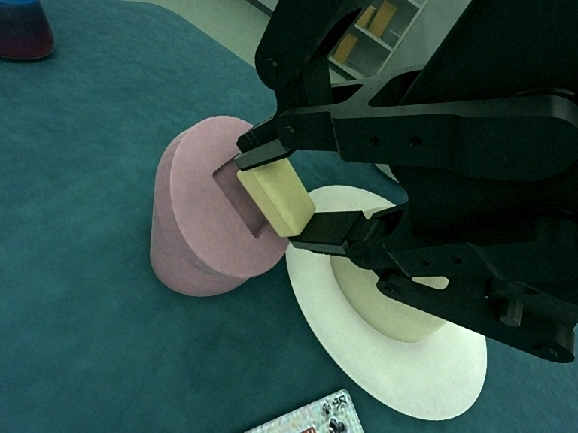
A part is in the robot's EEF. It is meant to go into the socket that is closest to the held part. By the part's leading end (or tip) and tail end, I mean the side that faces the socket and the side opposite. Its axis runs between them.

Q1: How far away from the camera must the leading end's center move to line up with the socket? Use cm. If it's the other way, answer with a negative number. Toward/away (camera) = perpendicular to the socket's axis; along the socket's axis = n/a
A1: -0.1
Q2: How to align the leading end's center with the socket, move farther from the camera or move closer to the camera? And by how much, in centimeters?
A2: 0.1 cm closer
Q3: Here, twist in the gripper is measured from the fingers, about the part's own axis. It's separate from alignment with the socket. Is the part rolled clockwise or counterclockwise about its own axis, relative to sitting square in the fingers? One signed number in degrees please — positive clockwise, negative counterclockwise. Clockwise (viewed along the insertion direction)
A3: -0.3
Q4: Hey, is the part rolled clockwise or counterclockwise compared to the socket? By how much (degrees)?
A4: 0.3° counterclockwise
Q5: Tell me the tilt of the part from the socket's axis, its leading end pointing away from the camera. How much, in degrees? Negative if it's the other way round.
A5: +4.3
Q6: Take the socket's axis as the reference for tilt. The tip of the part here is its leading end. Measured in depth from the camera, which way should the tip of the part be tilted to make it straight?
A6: Toward the camera
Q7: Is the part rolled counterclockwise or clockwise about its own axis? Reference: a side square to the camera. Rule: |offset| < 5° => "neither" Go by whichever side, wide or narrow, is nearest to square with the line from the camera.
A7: Counterclockwise
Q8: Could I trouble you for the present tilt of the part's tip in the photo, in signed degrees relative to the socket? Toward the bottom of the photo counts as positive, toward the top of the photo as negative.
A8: +1.7°
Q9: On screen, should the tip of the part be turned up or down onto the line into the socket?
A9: up
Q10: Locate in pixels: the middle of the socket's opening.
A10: (248,196)
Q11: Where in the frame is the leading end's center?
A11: (269,195)
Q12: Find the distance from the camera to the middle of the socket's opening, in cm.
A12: 14.8 cm
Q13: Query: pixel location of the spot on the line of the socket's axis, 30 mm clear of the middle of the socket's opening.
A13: (290,186)
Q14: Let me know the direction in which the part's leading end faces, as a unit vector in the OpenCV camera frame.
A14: [-0.73, 0.13, 0.67]
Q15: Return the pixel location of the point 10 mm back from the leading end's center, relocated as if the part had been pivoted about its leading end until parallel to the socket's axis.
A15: (283,192)
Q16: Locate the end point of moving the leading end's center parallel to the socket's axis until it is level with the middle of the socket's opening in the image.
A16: (251,199)
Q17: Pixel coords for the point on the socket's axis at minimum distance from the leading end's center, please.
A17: (267,191)
